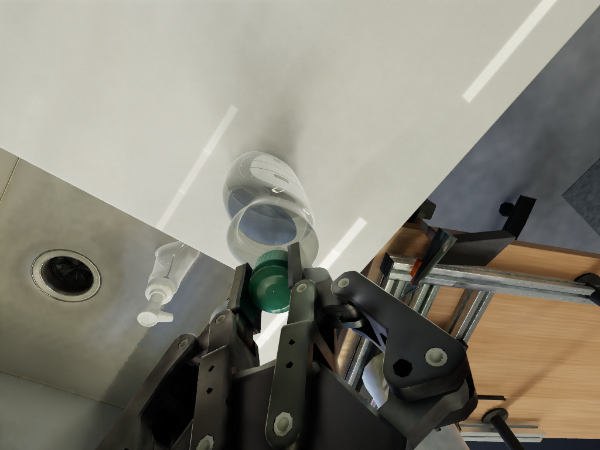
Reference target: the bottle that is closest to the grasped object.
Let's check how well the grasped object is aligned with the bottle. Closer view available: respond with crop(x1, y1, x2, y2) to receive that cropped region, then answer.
crop(210, 220, 310, 320)
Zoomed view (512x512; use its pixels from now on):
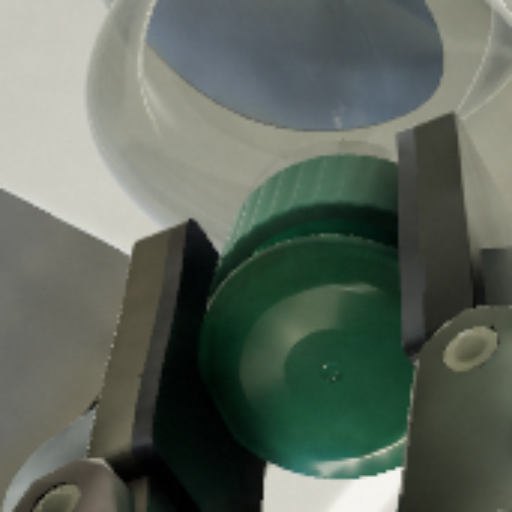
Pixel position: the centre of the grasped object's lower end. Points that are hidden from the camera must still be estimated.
(351, 270)
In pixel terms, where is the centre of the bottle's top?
(340, 221)
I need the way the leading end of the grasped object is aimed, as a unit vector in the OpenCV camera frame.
[0.03, -0.33, 0.94]
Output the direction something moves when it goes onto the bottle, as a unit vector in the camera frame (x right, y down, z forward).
[-0.13, -0.42, 0.90]
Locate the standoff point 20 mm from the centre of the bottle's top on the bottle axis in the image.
(351, 314)
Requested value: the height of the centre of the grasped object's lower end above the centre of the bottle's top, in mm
14.3 mm
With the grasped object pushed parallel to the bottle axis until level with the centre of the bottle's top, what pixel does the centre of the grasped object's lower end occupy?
(343, 206)
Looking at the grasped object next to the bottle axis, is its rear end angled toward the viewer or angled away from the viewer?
toward
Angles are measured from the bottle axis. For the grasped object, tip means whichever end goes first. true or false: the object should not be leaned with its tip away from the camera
true
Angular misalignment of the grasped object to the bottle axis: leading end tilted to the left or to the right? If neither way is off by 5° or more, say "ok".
right
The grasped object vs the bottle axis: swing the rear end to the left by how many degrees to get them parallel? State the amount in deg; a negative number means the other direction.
-8
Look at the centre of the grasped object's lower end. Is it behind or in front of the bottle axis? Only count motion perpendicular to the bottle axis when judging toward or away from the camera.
in front
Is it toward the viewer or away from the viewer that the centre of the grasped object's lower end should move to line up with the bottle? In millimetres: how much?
away, 2.0 mm
